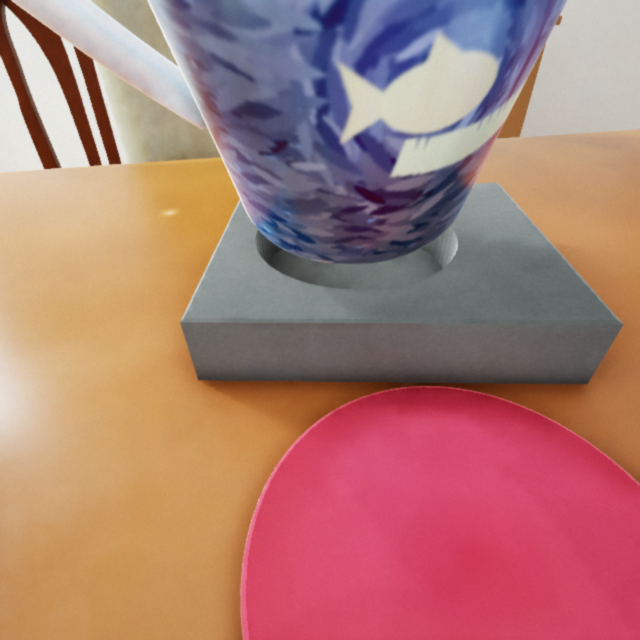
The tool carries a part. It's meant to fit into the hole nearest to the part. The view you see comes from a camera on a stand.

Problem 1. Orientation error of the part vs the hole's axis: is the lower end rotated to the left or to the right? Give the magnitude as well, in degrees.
Right, 1 degree

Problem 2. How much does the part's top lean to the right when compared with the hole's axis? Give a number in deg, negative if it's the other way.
-1

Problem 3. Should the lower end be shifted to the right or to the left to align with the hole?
Right

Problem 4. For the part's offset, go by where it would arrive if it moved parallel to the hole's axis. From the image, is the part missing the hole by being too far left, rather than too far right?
Yes

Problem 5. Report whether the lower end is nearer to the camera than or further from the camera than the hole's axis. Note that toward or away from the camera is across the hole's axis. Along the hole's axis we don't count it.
Nearer

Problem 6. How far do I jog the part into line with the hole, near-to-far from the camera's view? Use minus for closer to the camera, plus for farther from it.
+10.2 mm

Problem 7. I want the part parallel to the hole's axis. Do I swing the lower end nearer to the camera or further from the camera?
Nearer

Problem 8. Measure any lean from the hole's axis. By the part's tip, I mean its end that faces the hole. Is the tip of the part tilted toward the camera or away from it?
away
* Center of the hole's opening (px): (354, 233)
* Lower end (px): (351, 192)
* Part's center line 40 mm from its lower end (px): (353, 41)
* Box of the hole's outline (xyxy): [255, 195, 457, 289]
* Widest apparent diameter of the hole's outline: 202 px
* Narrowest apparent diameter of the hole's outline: 94 px
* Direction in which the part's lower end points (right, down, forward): [0.05, 0.59, 0.80]
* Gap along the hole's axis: 18.7 mm
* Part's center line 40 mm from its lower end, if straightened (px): (356, 31)
